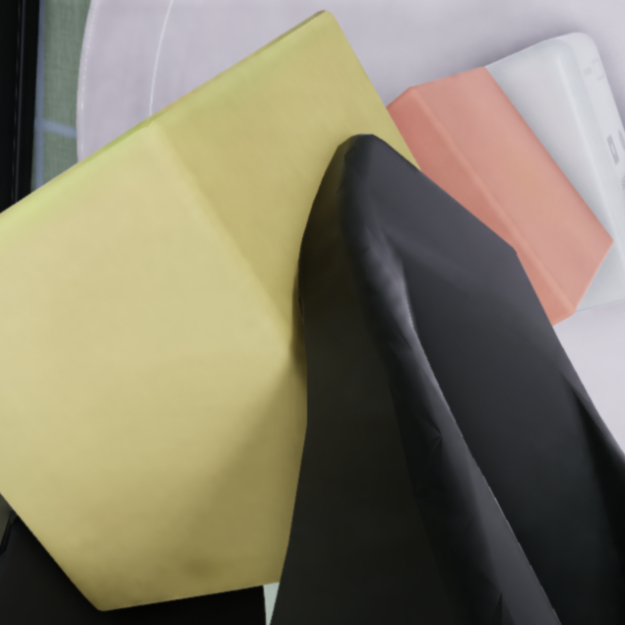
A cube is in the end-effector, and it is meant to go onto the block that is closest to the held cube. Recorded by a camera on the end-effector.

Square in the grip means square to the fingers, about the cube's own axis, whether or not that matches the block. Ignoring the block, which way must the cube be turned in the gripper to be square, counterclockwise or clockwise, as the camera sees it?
It must be turned counterclockwise in the gripper.

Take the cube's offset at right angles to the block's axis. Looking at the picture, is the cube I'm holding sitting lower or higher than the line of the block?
higher

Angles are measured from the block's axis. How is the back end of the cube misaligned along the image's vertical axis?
Tilted down

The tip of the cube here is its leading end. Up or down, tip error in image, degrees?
Up 9°

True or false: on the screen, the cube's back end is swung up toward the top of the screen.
False

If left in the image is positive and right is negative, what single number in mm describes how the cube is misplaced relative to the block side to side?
+2.7 mm

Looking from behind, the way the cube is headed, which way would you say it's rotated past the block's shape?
Clockwise.

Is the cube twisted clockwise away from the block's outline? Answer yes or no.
Yes

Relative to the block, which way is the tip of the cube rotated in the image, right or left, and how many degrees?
Left, 7 degrees

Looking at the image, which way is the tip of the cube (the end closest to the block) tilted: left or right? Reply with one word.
left
